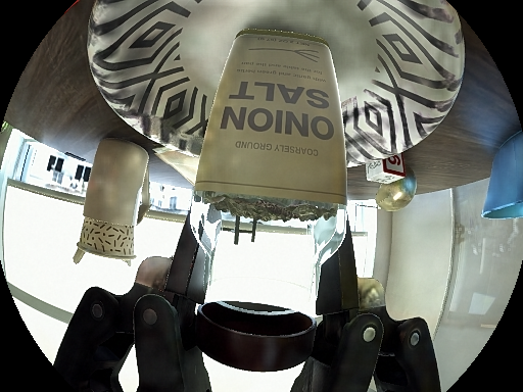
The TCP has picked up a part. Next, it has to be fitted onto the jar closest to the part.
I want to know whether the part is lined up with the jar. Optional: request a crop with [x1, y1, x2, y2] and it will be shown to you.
[150, 172, 370, 392]
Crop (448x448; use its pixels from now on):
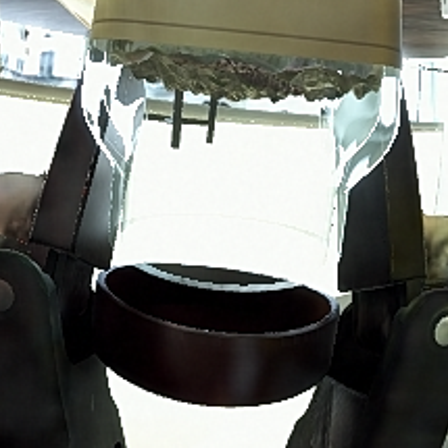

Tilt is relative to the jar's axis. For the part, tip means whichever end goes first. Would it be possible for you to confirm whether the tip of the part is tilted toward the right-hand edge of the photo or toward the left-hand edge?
It is tilted toward the right-hand edge.

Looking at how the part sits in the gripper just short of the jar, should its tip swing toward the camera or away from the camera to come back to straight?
Its tip should swing 10° toward the camera.

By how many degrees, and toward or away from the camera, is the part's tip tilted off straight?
10 degrees, away from the camera.

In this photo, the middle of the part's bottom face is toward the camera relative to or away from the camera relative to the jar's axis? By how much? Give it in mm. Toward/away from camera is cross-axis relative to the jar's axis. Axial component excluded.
Away, 3.0 mm
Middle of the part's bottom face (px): (218, 291)
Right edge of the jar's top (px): (336, 247)
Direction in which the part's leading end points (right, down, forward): [0.13, -0.93, 0.34]
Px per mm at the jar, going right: 6.0
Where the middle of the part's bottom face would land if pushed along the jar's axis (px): (224, 237)
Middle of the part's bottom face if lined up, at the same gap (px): (218, 298)
